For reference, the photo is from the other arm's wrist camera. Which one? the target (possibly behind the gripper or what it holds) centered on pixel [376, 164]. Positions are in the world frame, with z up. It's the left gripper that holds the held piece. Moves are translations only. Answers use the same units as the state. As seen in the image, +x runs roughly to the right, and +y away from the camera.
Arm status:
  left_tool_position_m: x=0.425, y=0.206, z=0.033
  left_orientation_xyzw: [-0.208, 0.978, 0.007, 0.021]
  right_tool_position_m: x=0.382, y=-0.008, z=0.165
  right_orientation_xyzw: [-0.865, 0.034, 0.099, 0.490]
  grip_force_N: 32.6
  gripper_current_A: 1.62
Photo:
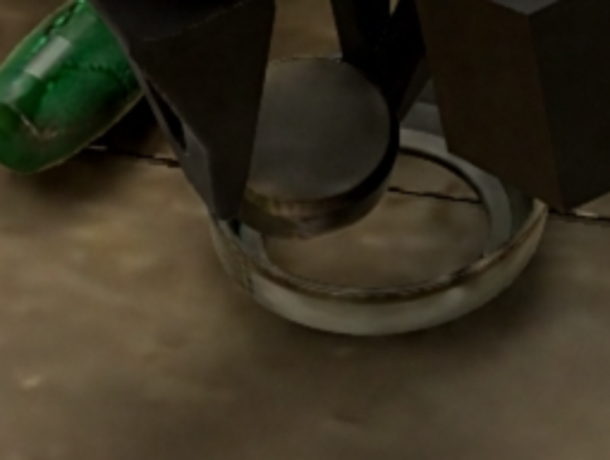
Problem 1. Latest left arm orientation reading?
[-0.208, 0.978, 0.007, 0.021]
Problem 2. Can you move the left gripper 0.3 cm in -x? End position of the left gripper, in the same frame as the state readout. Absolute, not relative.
x=0.422, y=0.206, z=0.033
